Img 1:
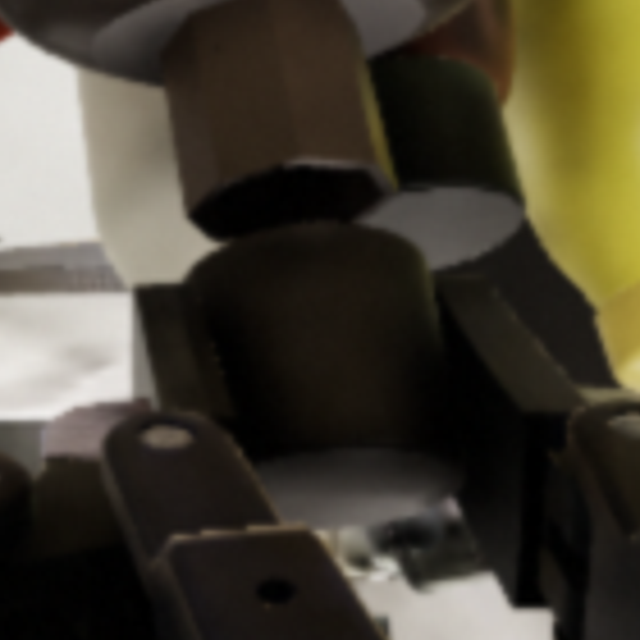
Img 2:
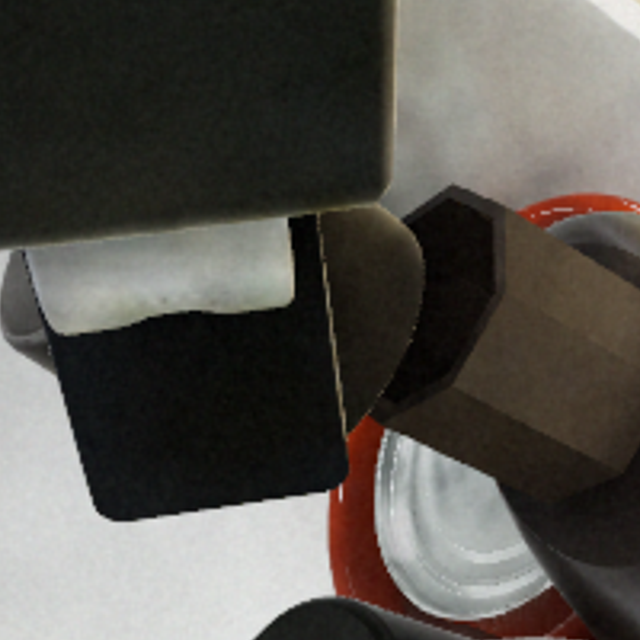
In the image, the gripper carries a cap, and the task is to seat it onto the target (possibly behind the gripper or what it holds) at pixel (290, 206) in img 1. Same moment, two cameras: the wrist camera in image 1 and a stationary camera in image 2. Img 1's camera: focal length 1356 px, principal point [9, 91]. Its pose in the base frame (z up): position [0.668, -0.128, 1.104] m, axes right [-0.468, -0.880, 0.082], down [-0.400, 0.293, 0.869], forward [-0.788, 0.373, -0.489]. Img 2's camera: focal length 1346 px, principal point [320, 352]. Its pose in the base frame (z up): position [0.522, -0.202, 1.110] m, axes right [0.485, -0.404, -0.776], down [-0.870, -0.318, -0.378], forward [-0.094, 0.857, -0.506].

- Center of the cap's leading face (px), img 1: [301, 281]
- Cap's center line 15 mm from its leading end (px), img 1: [318, 396]
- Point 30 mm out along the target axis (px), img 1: [341, 457]
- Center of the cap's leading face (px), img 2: [309, 350]
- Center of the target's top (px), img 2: [416, 300]
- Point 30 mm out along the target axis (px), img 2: [156, 160]
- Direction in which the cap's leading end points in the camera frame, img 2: [0.72, 0.49, 0.50]
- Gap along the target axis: 6 mm
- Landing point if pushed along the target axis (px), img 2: [357, 374]
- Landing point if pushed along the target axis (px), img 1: [292, 236]
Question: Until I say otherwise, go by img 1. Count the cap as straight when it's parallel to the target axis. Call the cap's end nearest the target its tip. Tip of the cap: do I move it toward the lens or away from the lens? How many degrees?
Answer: Toward the lens, 7°
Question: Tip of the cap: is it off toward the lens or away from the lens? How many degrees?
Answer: Away from the lens, 7°
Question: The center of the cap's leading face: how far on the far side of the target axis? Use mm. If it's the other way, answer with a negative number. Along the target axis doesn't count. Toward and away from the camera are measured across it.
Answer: 10
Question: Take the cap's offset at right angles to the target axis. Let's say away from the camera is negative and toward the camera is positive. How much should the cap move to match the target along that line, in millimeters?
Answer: +10 mm
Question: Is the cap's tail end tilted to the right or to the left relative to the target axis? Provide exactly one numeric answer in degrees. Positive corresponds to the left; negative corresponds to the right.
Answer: 3
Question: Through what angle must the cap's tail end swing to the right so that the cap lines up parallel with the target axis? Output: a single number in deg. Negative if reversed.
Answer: 3
